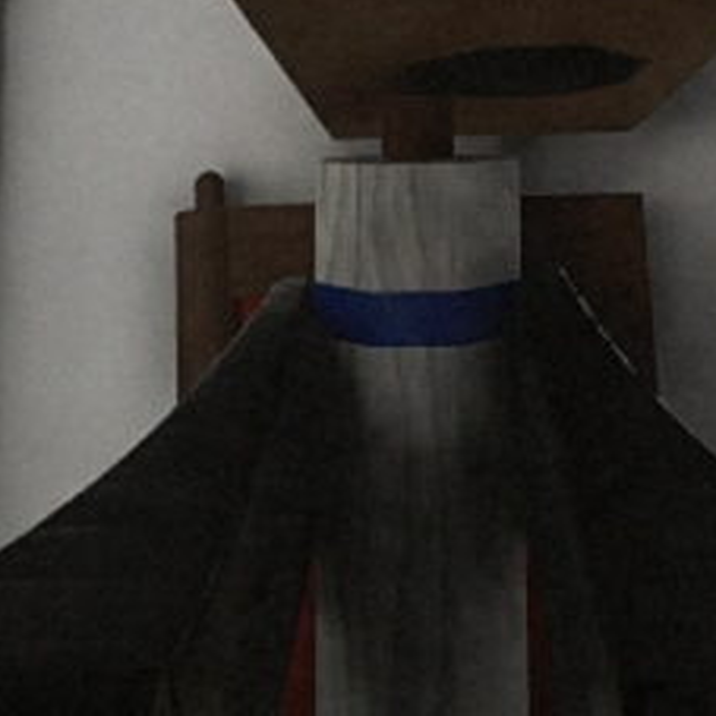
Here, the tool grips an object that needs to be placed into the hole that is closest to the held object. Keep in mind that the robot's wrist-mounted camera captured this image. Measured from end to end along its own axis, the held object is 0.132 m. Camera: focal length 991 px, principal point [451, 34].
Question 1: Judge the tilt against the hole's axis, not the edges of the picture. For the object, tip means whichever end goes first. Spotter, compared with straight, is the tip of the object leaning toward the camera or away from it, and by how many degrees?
Toward the camera, 10°
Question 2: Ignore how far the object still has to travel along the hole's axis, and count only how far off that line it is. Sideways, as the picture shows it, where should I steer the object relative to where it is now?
Further right
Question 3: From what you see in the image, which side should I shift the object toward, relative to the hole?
The right
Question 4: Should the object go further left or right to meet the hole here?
right
